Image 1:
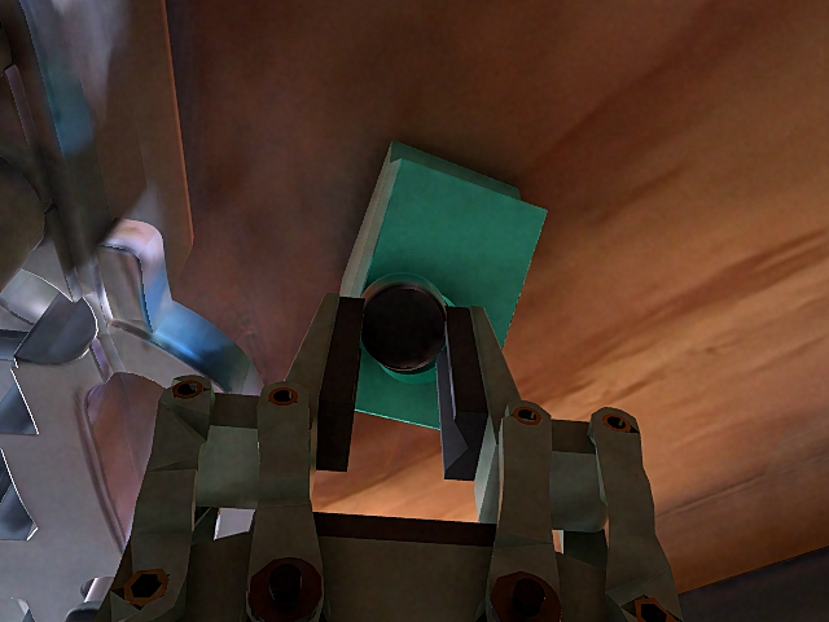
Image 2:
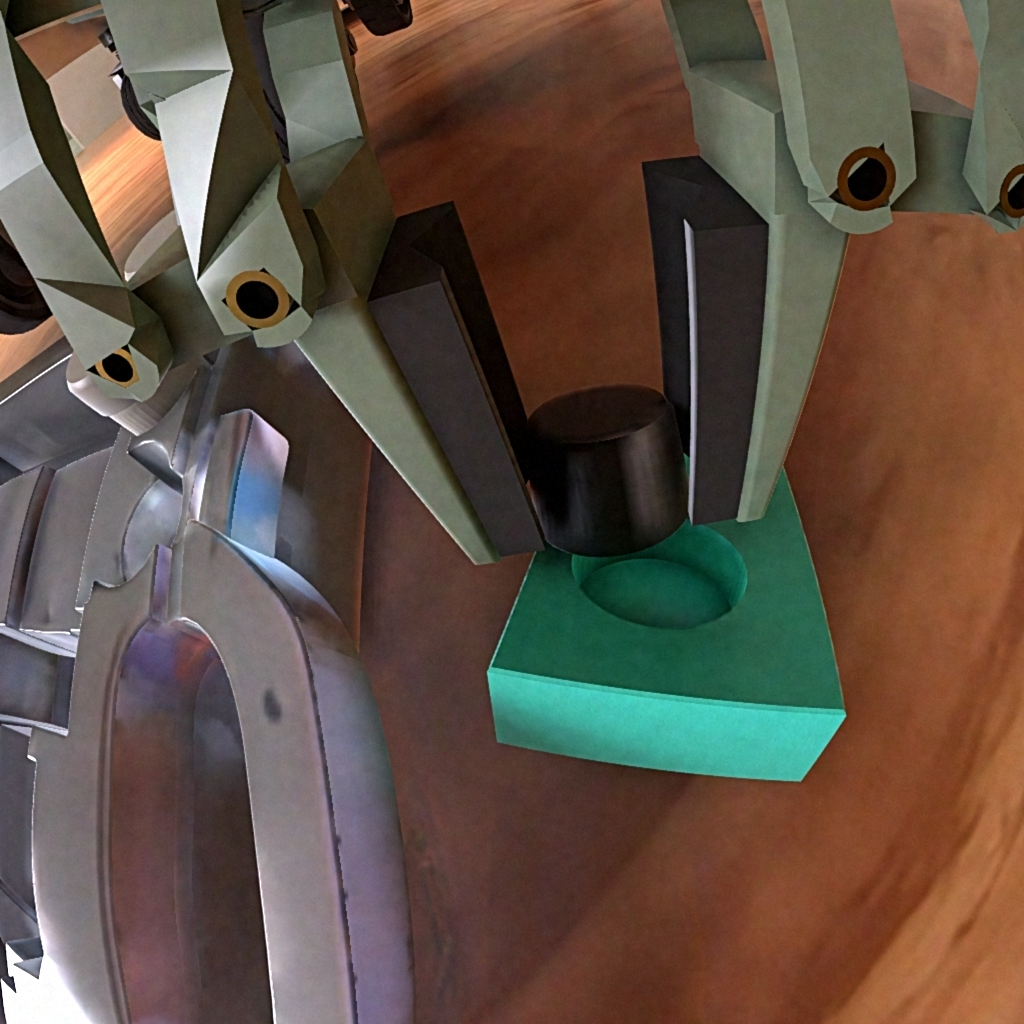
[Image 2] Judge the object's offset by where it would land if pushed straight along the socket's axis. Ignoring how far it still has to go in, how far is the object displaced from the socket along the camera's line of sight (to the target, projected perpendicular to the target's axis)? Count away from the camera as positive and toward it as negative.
+5.9 mm
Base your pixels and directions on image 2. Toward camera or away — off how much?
5.9 mm away from the camera.
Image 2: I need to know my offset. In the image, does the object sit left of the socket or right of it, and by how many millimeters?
Left of it, 9.6 mm
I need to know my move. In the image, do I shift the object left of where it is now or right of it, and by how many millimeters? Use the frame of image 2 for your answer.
Right of it, 9.6 mm
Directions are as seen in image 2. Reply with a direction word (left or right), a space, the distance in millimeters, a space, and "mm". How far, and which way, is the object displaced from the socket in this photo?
left 9.6 mm
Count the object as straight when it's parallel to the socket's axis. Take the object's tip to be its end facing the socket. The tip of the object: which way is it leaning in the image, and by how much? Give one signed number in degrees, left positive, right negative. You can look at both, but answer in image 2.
-10°
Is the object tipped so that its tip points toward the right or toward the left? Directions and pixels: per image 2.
Its tip points toward the right.
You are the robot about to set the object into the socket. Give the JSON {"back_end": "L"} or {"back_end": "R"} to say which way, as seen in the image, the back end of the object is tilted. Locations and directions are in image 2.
{"back_end": "L"}
